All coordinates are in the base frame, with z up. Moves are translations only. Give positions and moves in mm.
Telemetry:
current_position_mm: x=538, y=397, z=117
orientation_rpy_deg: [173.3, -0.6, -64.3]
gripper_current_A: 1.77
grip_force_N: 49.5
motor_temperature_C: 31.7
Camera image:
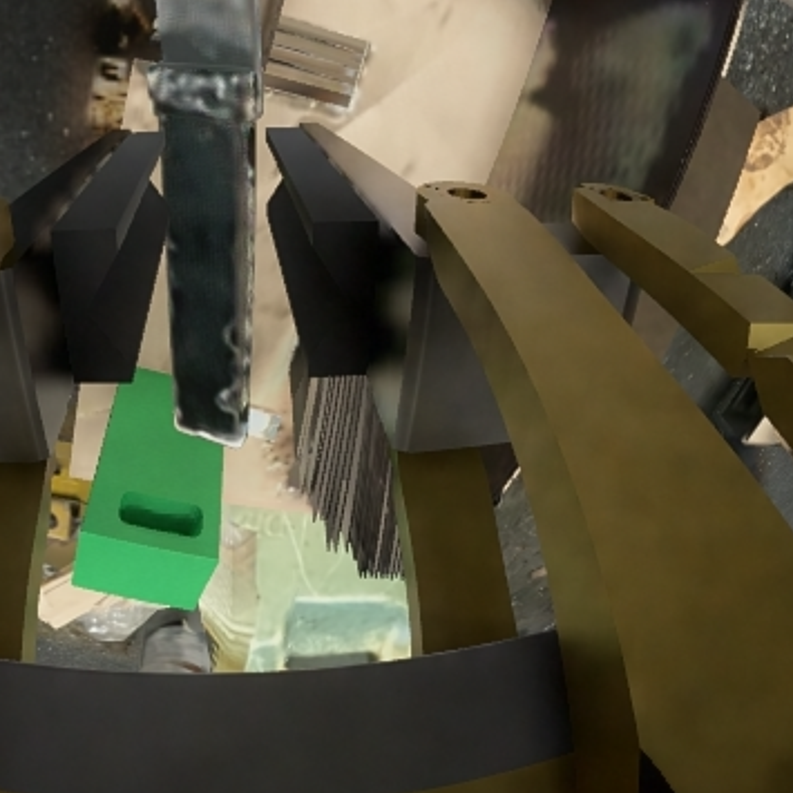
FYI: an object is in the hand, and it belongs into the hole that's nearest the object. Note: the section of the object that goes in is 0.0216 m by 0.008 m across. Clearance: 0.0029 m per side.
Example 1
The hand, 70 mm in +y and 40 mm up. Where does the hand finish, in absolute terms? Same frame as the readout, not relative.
x=538, y=467, z=157
